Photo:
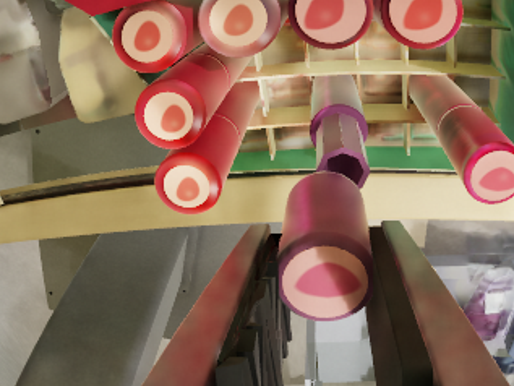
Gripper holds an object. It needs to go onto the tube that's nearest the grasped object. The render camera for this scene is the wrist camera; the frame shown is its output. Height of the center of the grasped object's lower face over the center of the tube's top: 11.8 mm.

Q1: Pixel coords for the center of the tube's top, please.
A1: [343, 171]

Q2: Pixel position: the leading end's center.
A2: [325, 206]

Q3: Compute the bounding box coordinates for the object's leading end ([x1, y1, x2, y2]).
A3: [286, 170, 364, 240]

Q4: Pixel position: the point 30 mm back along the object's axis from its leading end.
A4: [325, 283]

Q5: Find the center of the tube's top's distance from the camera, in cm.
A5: 10.6 cm

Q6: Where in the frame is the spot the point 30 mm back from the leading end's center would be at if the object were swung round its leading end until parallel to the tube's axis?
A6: [327, 299]

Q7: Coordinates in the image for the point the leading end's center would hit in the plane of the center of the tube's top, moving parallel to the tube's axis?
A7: [324, 182]

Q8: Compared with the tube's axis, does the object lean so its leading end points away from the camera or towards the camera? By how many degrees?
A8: away, 6°

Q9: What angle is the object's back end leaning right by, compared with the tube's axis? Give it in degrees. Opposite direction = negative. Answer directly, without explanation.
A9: 0

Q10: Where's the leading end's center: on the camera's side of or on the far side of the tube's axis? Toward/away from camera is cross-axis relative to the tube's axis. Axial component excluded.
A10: far side

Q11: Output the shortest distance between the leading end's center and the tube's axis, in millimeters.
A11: 5 mm
